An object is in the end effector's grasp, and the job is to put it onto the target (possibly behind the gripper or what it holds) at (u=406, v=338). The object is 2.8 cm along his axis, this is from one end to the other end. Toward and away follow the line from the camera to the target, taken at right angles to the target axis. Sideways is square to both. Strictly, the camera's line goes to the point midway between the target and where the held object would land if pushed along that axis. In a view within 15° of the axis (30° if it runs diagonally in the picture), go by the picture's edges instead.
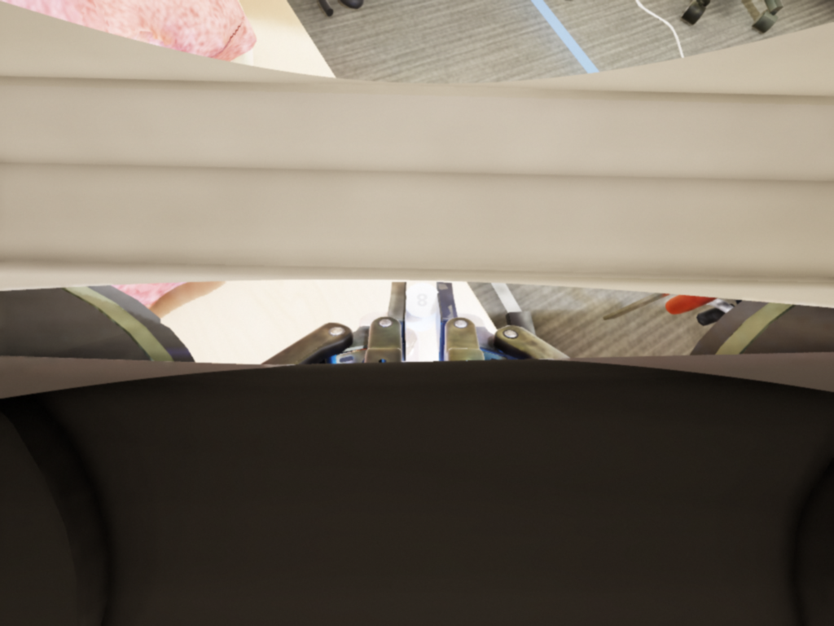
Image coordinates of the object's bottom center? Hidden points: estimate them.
[420, 315]
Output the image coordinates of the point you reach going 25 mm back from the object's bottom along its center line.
[421, 301]
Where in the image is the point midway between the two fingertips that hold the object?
[421, 298]
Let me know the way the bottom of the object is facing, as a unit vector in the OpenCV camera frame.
[-0.02, 0.25, 0.97]
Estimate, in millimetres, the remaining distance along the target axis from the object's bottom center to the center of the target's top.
34.1 mm
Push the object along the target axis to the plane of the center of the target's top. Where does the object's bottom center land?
[410, 332]
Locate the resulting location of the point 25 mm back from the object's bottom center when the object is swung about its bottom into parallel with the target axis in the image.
[429, 298]
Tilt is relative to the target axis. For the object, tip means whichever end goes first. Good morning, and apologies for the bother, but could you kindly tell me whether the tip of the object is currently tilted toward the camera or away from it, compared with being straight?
Away
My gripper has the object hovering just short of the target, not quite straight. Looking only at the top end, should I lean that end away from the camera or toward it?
Away from the camera.
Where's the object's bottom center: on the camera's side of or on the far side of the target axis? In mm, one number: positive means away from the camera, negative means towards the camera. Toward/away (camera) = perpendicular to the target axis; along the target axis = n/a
4.8
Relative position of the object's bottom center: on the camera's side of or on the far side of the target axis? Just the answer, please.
far side
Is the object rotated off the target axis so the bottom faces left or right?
right
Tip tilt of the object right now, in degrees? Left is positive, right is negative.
-6°
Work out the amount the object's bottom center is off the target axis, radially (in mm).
4.9 mm
